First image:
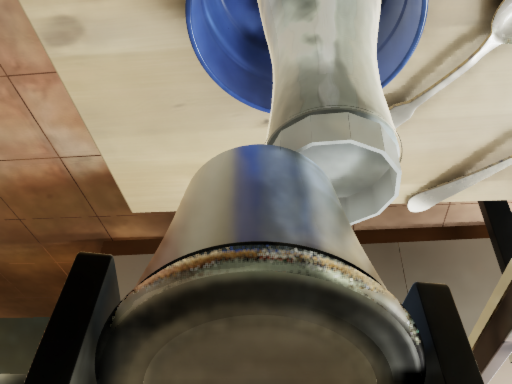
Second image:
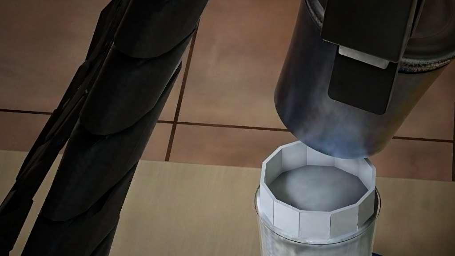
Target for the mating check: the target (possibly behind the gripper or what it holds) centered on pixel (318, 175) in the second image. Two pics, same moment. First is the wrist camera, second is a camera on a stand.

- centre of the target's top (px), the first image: [332, 188]
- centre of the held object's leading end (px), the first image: [260, 214]
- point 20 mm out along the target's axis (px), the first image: [336, 238]
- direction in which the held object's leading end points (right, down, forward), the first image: [0.01, -0.52, 0.86]
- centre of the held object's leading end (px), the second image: [333, 111]
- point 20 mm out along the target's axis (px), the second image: [319, 134]
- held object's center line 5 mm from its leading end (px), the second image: [338, 102]
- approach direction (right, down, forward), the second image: [0.01, 0.77, 0.63]
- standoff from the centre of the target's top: 12.6 mm
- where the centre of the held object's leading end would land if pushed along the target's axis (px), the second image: [333, 137]
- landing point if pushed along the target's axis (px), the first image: [261, 183]
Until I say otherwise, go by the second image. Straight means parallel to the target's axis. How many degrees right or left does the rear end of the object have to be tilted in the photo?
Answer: 18° left.
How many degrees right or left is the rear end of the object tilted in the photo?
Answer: 18° right.
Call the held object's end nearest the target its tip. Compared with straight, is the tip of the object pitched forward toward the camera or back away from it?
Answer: The tip is pitched back away from the camera.
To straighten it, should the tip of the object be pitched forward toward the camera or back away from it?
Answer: The tip should be pitched forward toward the camera.
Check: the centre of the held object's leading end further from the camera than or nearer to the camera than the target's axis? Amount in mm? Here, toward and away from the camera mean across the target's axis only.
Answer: further, 22.7 mm
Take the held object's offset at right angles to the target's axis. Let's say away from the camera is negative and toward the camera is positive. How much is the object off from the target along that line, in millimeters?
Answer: -22.7 mm
